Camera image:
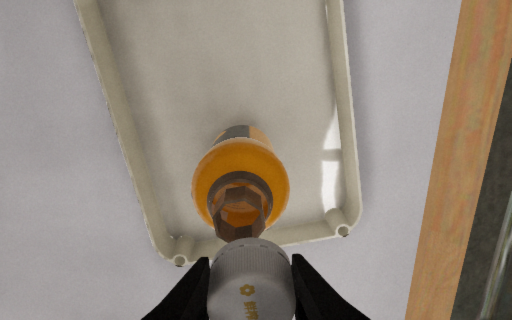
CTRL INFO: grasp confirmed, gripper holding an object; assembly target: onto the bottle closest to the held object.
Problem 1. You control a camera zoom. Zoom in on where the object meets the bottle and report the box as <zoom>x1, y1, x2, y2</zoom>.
<zoom>140, 130, 330, 320</zoom>
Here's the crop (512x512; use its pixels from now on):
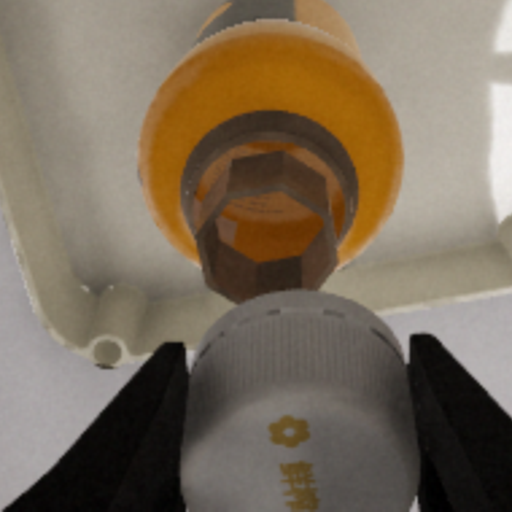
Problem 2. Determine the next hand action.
Swing the object's tail end 7 degrees towards the camera, pivoting on its leading end. Shift the object 5.2 mm left and 5.2 mm towards the camera. Then slide it straight on.
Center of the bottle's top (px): (267, 250)
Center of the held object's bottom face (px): (298, 376)
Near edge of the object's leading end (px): (300, 287)
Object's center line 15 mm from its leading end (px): (300, 462)
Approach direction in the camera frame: [-0.03, -0.28, 0.96]
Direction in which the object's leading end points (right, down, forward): [-0.03, -0.39, 0.92]
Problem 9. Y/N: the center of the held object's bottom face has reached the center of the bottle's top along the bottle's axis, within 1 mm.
No
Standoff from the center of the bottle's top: 28.1 mm
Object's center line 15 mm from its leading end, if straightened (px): (300, 450)
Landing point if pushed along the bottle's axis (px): (296, 277)
